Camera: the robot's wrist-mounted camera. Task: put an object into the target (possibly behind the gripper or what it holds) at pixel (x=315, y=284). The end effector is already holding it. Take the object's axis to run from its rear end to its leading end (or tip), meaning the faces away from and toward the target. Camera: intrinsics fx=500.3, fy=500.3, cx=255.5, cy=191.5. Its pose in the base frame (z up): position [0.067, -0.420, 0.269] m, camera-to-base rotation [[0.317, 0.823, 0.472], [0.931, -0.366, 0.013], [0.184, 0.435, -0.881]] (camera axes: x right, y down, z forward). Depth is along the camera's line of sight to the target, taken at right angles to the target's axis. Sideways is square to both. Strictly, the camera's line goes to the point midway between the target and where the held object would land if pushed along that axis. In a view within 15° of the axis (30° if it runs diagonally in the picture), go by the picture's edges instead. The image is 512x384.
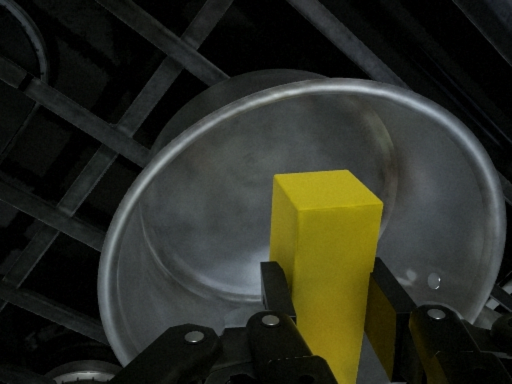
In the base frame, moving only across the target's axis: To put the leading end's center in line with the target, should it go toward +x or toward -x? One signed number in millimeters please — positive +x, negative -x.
9

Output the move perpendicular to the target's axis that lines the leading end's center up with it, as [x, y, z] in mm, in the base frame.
[9.0, 3.5, 0.0]

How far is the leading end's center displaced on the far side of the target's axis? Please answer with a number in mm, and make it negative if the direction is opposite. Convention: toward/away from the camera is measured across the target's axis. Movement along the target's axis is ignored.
-9

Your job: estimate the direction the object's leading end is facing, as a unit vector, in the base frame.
[0.00, -0.06, -1.00]

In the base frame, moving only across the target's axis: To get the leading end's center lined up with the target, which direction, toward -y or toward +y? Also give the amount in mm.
+y, 3 mm

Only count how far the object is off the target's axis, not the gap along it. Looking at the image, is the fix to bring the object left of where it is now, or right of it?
The fix is to bring it right.

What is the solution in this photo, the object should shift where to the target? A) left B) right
B

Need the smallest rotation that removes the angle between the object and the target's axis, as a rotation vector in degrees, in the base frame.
[4, 0, 0]

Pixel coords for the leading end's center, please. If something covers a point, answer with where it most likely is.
(302, 274)

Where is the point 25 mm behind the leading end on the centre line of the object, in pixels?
(327, 318)

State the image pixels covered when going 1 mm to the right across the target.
2.7

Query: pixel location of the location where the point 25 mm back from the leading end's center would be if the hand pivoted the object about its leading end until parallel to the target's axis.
(323, 320)

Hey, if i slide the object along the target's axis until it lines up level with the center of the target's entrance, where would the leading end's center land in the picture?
(300, 270)

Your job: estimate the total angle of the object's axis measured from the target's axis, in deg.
4°
